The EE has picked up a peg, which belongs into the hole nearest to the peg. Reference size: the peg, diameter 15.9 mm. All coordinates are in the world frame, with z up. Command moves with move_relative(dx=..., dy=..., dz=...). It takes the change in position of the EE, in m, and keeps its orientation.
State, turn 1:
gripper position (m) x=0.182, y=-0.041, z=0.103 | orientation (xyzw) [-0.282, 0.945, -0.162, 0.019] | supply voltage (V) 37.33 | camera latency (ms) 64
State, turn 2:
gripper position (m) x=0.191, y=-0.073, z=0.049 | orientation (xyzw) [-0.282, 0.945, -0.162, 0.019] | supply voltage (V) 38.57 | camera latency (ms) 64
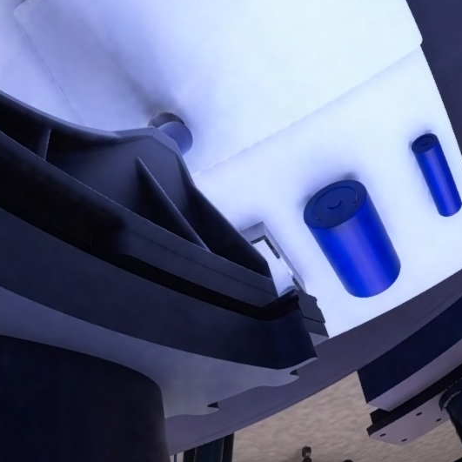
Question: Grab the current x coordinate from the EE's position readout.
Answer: 0.191 m

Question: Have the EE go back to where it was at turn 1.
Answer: move_relative(dx=-0.009, dy=0.032, dz=0.054)
